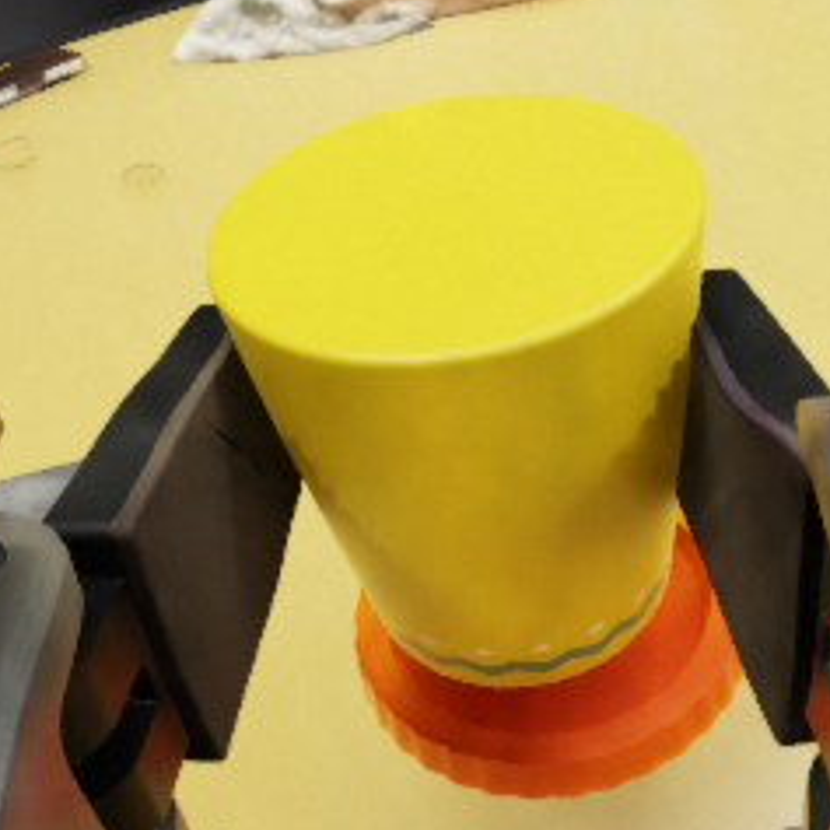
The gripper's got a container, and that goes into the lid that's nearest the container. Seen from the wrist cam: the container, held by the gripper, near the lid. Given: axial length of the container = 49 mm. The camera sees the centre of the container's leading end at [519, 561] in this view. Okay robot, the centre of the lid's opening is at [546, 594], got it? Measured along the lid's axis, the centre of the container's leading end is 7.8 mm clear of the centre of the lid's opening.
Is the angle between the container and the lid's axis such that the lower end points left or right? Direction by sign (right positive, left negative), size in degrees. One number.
-1
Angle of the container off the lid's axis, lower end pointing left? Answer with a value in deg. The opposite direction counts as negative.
+1
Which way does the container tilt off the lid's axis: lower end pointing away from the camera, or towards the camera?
Away
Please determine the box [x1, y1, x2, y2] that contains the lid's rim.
[390, 483, 707, 731]
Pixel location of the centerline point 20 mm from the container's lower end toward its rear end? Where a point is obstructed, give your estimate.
[496, 443]
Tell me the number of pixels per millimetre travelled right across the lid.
8.3
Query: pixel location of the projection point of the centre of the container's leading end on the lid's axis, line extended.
[537, 554]
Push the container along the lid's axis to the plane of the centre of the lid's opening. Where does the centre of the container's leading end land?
[529, 601]
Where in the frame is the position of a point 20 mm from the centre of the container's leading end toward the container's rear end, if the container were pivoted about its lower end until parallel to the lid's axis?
[490, 436]
